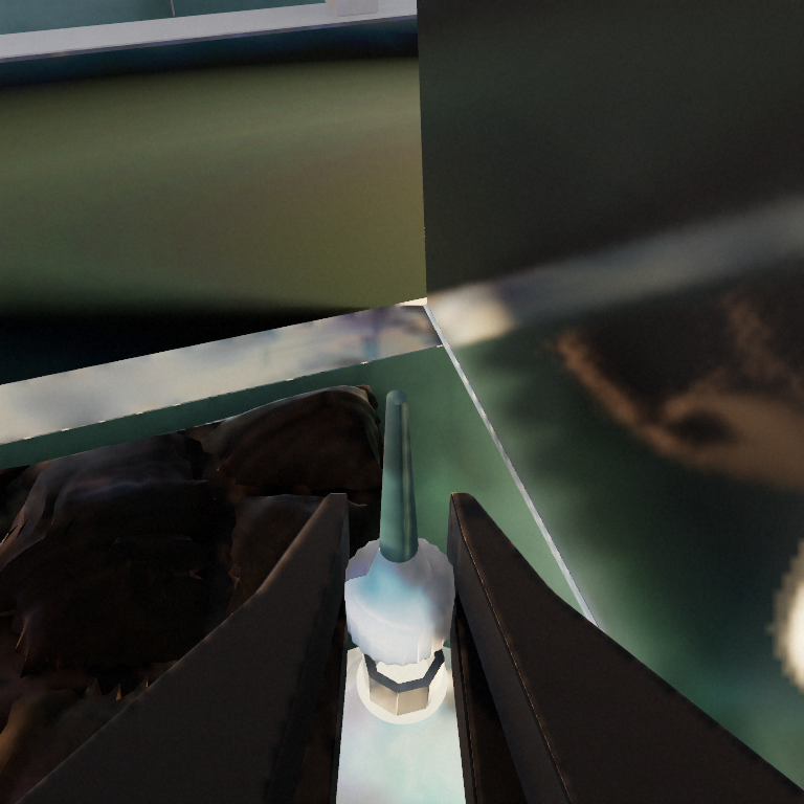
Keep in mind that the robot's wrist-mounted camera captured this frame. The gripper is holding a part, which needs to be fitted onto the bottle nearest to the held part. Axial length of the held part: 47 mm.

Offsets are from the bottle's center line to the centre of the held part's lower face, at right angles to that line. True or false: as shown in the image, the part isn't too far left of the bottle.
False

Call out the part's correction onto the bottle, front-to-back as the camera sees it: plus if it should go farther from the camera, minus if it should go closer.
-4 mm

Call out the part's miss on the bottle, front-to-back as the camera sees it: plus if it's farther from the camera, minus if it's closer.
+4 mm

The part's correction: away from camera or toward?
Toward the camera.
